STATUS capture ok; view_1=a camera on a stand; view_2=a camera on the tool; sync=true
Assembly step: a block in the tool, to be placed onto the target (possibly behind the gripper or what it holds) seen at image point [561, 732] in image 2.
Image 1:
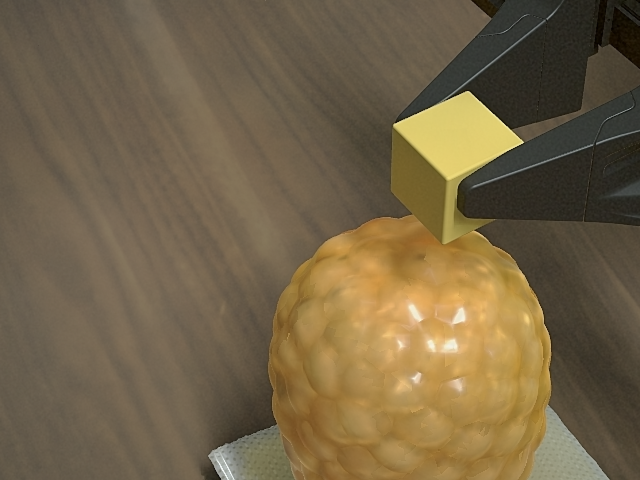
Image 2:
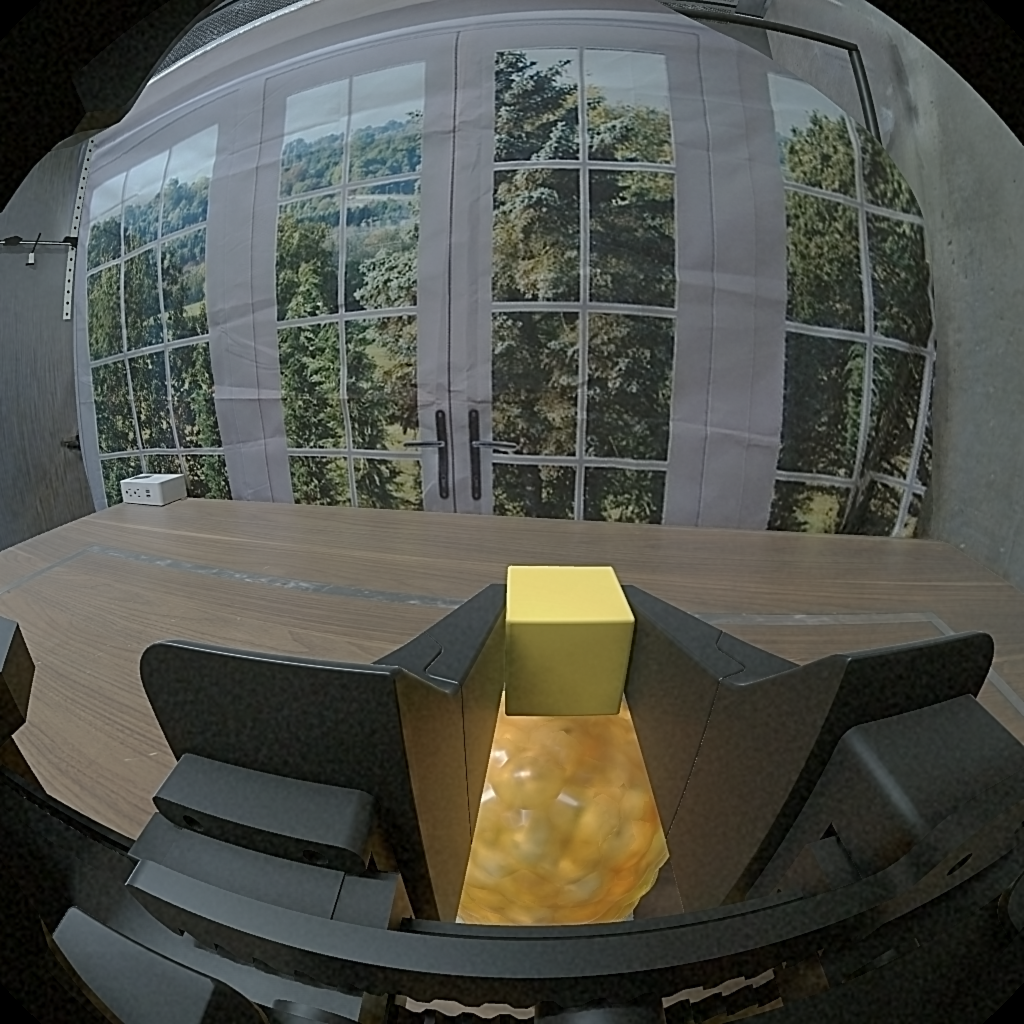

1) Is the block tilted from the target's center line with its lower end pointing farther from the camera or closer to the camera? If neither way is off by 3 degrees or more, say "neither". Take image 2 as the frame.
neither
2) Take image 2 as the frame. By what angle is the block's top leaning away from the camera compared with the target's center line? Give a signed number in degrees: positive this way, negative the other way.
-1
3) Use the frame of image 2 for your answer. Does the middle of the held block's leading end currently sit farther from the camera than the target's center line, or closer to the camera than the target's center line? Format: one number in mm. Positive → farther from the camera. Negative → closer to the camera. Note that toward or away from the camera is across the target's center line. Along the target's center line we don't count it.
-6.7
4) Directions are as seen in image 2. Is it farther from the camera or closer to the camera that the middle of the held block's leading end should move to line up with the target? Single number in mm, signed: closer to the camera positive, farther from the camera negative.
-6.7
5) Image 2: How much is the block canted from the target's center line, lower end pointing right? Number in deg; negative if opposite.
-1
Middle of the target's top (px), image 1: (426, 259)
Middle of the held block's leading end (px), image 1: (453, 200)
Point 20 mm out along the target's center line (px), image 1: (428, 210)
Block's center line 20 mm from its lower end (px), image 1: (457, 146)
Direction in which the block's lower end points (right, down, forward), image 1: [0.01, 0.69, 0.73]
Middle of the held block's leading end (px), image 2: (558, 682)
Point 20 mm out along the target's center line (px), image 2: (566, 673)
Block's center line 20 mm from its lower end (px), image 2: (564, 609)
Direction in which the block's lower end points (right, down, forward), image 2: [-0.01, 0.95, 0.31]
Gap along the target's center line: 22.2 mm
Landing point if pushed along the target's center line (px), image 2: (554, 748)
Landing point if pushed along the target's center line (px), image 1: (450, 255)
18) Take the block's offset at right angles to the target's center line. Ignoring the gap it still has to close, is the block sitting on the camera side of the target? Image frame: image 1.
No
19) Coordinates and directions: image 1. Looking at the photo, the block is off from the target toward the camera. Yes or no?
No
